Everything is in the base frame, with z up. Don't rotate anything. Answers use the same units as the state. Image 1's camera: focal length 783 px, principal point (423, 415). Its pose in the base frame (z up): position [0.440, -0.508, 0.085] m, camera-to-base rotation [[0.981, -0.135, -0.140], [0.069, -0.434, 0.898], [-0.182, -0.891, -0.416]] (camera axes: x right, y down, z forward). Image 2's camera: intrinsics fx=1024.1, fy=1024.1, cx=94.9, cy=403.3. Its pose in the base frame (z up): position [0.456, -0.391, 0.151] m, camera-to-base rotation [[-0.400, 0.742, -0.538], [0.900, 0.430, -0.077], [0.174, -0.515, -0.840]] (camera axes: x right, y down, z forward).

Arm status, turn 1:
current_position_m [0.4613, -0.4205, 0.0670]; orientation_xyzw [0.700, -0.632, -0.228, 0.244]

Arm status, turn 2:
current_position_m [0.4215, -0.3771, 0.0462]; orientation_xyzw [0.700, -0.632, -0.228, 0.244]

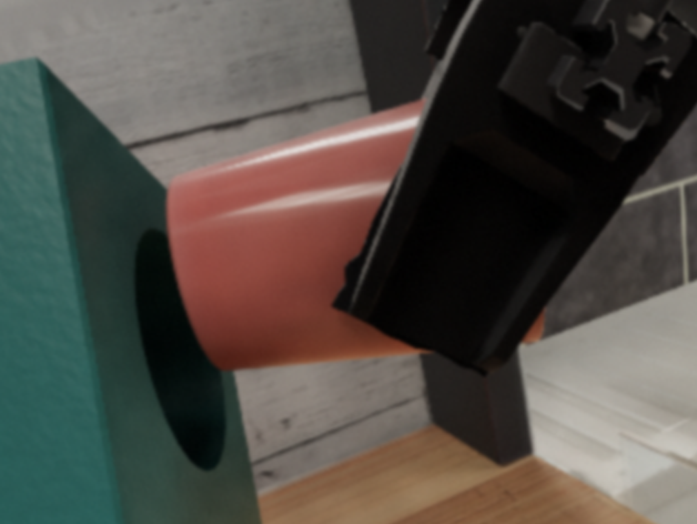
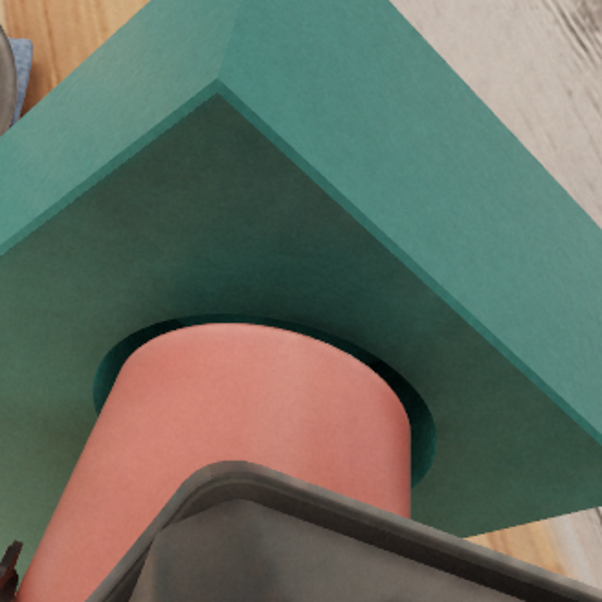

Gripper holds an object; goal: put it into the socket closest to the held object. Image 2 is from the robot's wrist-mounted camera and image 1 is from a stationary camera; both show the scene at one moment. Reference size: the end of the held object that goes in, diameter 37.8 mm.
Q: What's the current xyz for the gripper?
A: [0.4215, -0.3771, 0.0462]
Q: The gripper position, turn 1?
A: [0.4613, -0.4205, 0.0670]
